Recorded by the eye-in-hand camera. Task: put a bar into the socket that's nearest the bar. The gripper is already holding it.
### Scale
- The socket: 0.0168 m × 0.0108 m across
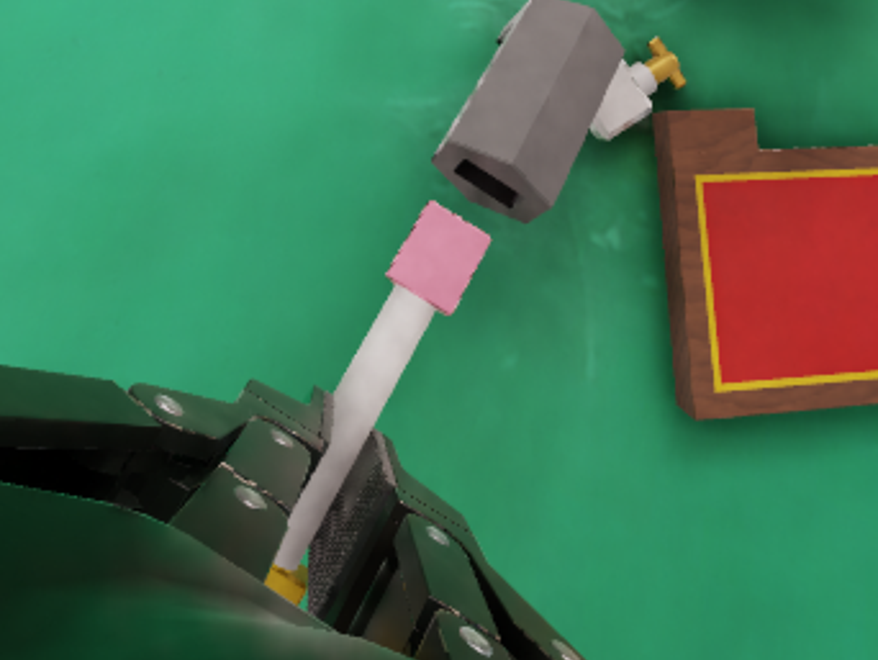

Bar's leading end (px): [458, 220]
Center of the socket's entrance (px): [488, 184]
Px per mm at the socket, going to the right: 4.3
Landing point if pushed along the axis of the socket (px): [481, 178]
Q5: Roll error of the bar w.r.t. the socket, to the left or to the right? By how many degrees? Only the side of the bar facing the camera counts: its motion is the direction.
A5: Left, 4°
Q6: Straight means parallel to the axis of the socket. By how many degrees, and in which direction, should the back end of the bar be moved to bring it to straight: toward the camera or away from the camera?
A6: 10°, toward the camera
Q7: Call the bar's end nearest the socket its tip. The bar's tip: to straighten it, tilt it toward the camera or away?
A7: Away, by 10°.
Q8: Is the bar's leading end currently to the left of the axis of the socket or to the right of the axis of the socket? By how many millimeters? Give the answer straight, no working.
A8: Left, 2 mm
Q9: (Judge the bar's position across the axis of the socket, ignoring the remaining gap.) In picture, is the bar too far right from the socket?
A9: No
